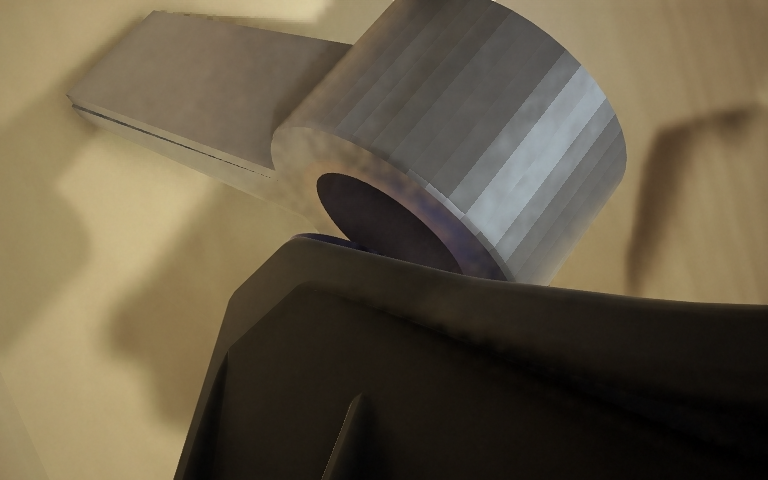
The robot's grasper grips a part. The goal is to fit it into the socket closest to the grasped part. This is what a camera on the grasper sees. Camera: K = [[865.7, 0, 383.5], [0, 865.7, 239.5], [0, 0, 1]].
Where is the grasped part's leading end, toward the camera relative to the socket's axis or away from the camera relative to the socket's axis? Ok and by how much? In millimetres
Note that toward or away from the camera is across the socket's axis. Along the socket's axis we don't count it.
2.8 mm away

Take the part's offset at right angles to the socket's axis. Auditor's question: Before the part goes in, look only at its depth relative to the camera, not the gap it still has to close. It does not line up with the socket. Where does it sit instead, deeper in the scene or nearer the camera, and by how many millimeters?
Deeper in the scene, 2.8 mm

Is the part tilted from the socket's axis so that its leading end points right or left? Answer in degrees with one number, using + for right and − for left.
-15

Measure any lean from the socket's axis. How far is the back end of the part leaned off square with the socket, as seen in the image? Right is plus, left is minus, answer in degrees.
15°
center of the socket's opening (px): (389, 238)
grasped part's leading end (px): (361, 273)
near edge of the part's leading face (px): (377, 251)
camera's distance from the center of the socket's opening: 9.7 cm
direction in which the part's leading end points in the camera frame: [0.37, -0.86, 0.35]
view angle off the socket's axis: 70°
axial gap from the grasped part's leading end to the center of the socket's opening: 4.4 mm
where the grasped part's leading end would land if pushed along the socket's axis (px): (384, 244)
